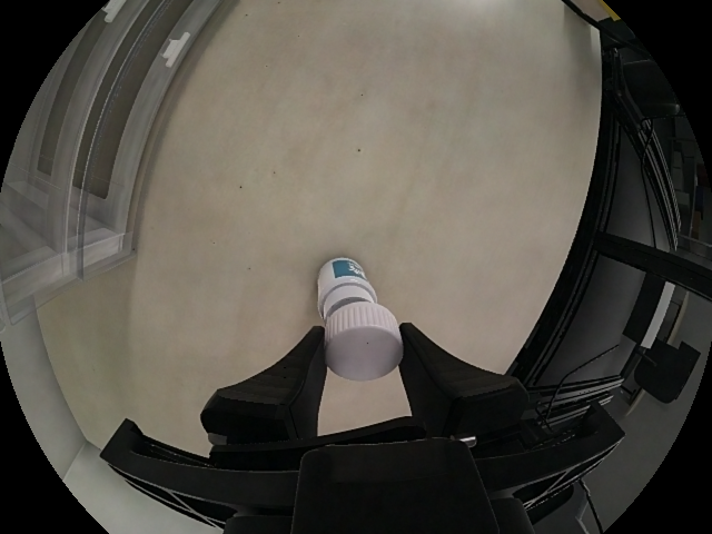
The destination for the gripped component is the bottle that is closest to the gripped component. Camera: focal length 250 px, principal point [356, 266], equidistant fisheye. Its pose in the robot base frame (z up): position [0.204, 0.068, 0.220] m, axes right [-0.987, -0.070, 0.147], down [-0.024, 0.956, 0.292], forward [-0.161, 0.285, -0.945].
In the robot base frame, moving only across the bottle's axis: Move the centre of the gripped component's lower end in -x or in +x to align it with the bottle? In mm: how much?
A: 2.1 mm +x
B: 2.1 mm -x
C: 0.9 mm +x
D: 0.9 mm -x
A

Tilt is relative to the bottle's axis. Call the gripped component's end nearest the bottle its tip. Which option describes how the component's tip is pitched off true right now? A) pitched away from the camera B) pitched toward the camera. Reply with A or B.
B

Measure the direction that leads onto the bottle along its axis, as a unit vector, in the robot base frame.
[0.00, 0.00, -1.00]

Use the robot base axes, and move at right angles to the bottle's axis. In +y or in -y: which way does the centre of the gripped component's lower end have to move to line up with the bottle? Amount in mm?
+y, 3.3 mm

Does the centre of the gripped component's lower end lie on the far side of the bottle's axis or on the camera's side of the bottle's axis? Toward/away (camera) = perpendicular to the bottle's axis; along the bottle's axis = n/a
Camera's side

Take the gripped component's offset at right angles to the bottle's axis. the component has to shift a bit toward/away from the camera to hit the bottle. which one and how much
away, 2.5 mm

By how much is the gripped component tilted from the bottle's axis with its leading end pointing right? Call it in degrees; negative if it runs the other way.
7

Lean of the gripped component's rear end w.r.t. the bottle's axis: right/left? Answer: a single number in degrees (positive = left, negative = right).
7

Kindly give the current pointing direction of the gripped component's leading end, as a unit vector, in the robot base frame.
[-0.09, -0.13, -0.99]
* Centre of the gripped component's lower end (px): [361, 331]
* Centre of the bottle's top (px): [352, 322]
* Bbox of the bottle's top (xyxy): [324, 296, 379, 345]
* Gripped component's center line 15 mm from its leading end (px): [363, 352]
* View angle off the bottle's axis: 31 degrees
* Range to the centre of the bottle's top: 13.9 cm
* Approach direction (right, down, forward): [-0.15, -0.29, 0.94]
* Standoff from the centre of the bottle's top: 15.3 mm
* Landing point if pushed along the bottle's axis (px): [356, 316]
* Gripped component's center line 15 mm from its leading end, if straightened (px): [367, 349]
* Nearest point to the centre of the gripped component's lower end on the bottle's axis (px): [356, 337]
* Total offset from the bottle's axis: 3.9 mm
